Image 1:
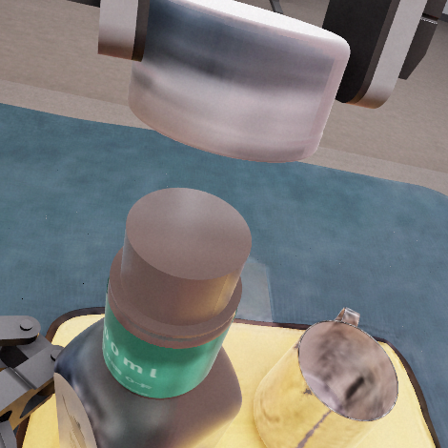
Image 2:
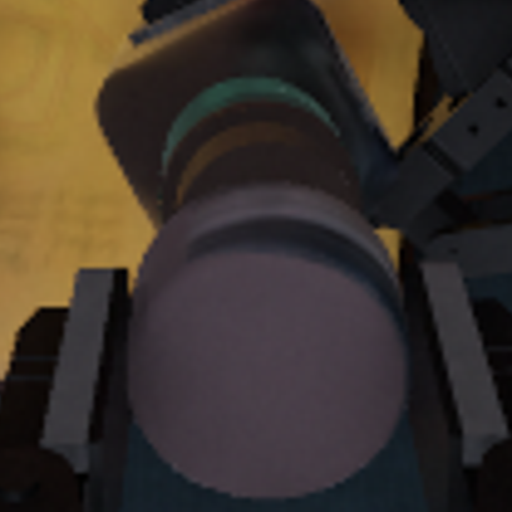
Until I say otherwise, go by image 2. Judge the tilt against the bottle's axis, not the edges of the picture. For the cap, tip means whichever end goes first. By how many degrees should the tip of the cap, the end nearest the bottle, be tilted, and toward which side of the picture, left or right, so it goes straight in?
2.8° to the left

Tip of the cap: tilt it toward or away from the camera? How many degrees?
Away, 11.2°

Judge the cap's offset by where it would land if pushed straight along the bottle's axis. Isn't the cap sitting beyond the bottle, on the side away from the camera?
Yes

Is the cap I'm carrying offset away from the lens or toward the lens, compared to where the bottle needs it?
It's offset away from the lens.

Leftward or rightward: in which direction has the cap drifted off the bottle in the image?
Leftward
